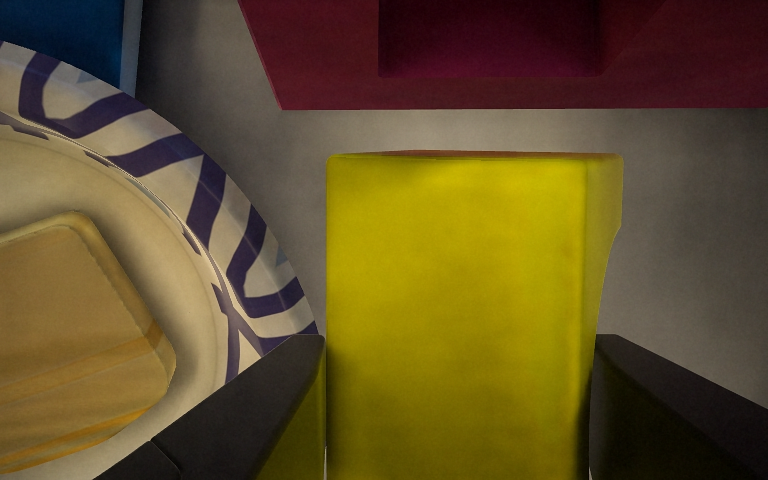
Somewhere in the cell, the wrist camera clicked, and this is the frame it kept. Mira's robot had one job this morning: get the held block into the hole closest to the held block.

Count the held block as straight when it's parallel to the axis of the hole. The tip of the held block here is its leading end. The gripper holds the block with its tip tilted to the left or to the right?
The tip is tilted to the right.
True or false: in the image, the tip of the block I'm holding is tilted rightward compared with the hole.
True
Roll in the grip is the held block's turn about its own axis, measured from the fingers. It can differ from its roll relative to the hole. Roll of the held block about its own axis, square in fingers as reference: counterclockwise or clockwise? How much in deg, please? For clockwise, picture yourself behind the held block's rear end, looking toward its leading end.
counterclockwise, 23 degrees
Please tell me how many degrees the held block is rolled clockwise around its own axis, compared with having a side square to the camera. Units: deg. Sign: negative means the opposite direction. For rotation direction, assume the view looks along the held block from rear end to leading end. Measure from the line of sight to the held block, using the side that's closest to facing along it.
-16
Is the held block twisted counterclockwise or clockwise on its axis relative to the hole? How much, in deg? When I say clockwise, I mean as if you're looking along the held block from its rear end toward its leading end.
counterclockwise, 24 degrees
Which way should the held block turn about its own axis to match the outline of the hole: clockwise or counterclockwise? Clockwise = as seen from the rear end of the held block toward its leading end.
clockwise
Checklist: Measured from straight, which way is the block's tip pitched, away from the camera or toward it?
The tip is pitched 14° toward the camera.
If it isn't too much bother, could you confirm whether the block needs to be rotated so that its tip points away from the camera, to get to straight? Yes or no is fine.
Yes
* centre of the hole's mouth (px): (504, 41)
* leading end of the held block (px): (484, 153)
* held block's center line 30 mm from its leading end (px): (478, 392)
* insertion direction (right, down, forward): [-0.01, -0.99, 0.11]
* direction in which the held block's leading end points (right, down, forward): [0.01, -0.99, -0.13]
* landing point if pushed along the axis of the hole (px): (481, 42)
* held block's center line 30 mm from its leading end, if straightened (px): (489, 403)
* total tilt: 14 degrees
